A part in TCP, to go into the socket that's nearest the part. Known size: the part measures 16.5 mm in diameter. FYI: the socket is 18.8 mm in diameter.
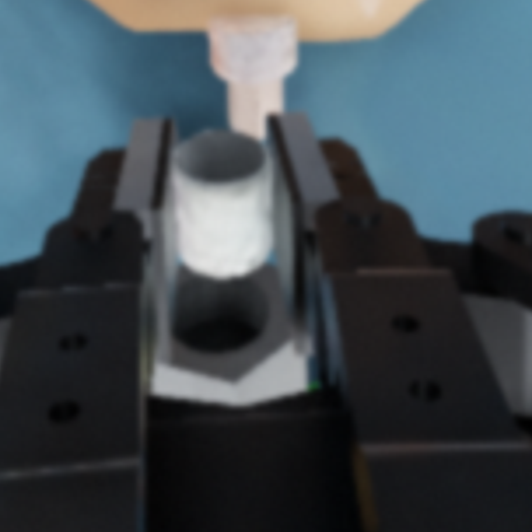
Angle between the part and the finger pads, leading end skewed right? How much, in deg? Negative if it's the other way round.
0
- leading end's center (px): (224, 246)
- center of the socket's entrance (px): (217, 310)
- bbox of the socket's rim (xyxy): [164, 272, 269, 353]
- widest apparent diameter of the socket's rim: 105 px
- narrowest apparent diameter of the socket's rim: 81 px
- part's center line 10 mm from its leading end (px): (223, 200)
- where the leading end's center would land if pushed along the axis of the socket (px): (228, 315)
